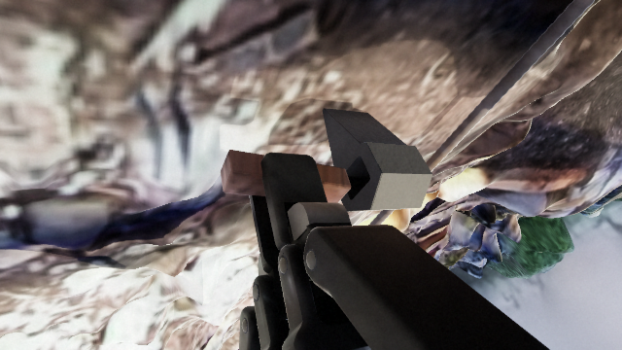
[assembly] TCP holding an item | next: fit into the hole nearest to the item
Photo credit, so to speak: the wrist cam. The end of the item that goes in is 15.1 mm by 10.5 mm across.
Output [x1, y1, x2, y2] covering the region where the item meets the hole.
[200, 40, 470, 310]
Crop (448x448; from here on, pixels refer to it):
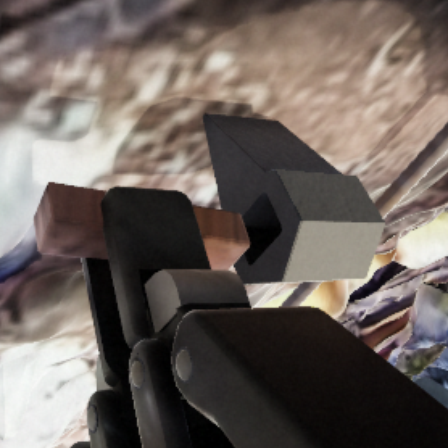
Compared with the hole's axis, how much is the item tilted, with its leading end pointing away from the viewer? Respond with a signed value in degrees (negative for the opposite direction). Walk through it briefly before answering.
Leading end at (235, 244)
50 mm back along its center line: (50, 222)
If it were straight, that would be at (54, 245)
The difference has a component of 6.3 px away from the viewer
At about 1.64 px/mm, that's 6.3 / 1.64 = 3.8 mm
Its back end leans asin(3.8 / 50) = 4° that way, so its leading end points toward the viewer
So: -4
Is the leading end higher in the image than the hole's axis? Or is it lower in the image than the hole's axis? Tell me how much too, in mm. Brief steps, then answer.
Leading end at (235, 244), hole at (257, 229)
Gap along the axis ≈ 18.1 mm
Pushed straight in, it lands at (286, 244)
Its miss has a component of 14.9 px toward the bottom of the picture
Scale that way ≈ 3.47 px/mm
Offset = 14.9 / 3.47 = 4.3 mm
So: Lower, 4.3 mm
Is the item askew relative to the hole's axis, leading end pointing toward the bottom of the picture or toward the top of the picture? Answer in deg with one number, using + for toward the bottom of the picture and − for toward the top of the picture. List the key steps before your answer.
Leading end at (235, 244)
50 mm back along its center line: (50, 222)
If it were straight, that would be at (54, 245)
The difference has a component of 22.2 px toward the top of the picture
At about 4.5 px/mm, that's 22.2 / 4.5 = 4.9 mm
Its back end leans asin(4.9 / 50) = 6° that way, so its leading end points toward the bottom of the picture
So: +6
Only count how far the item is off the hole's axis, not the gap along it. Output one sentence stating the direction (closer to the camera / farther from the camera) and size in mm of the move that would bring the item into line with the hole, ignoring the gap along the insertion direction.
Move it 12.9 mm farther from the camera.
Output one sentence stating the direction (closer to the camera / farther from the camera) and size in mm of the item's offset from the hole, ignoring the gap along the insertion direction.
The item is 12.9 mm closer to the camera.
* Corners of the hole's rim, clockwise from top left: (264, 189), (284, 229), (249, 267), (232, 228)
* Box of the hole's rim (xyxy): [232, 189, 284, 267]
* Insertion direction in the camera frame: [0.84, 0.01, 0.54]
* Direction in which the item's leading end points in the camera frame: [0.87, 0.11, 0.47]
